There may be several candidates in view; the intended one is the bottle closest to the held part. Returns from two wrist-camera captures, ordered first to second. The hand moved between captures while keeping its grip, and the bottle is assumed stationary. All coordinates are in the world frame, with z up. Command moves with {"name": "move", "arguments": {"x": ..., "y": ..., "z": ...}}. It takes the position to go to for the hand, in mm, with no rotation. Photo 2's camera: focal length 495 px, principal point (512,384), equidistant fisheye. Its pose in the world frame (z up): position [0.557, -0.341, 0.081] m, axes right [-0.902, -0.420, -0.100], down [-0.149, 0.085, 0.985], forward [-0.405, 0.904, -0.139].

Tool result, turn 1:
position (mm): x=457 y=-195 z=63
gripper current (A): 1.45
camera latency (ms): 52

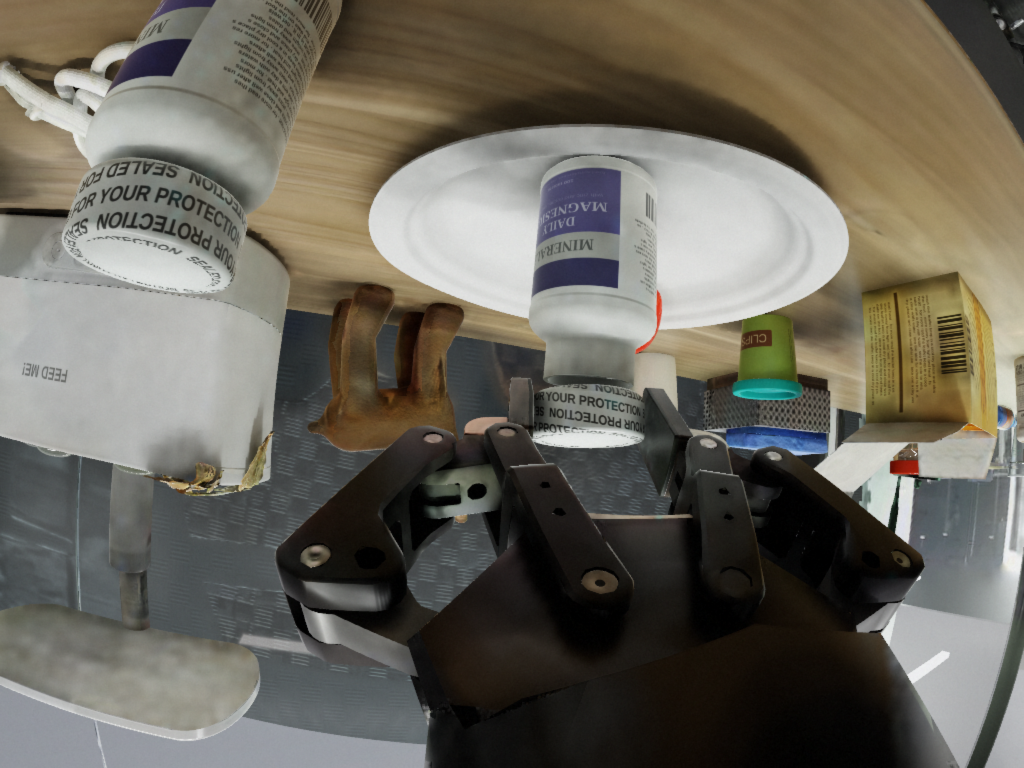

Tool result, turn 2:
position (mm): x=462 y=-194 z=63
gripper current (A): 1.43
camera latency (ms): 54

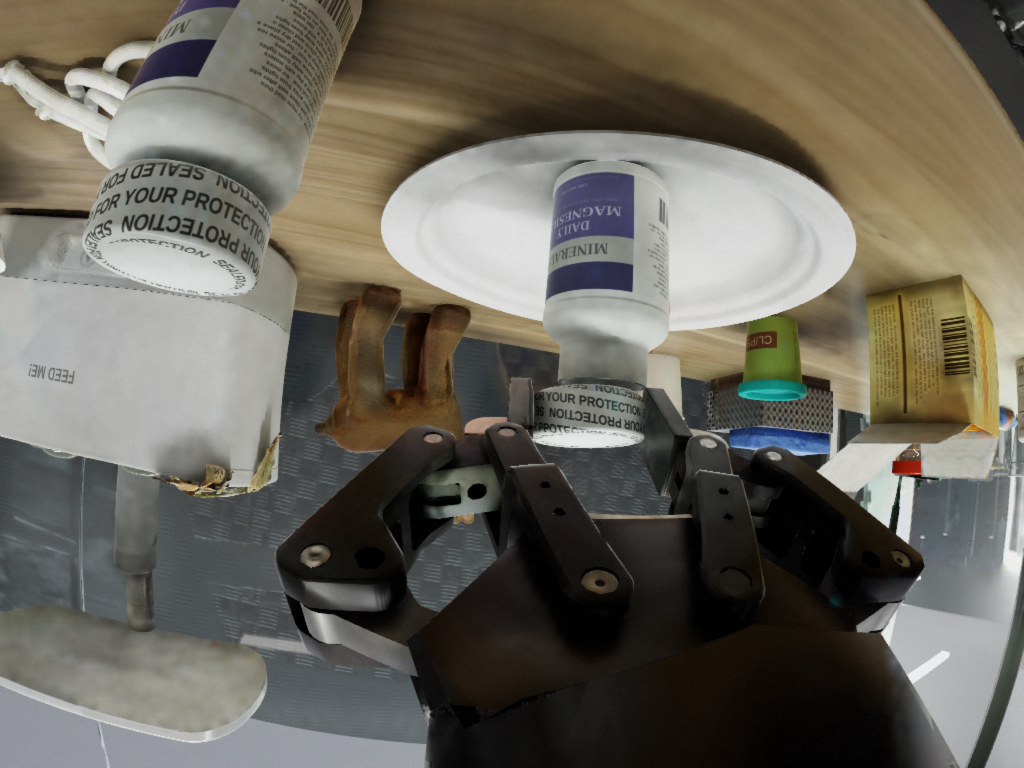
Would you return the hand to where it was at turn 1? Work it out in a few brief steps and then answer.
Now at x=462 y=-194 z=63
Move by x=-5 y=-1 z=0
x: 462 - 5 = 457
y: -194 - 1 = -195
z: 63 + 0 = 63
Answer: {"name": "move", "arguments": {"x": 457, "y": -195, "z": 63}}
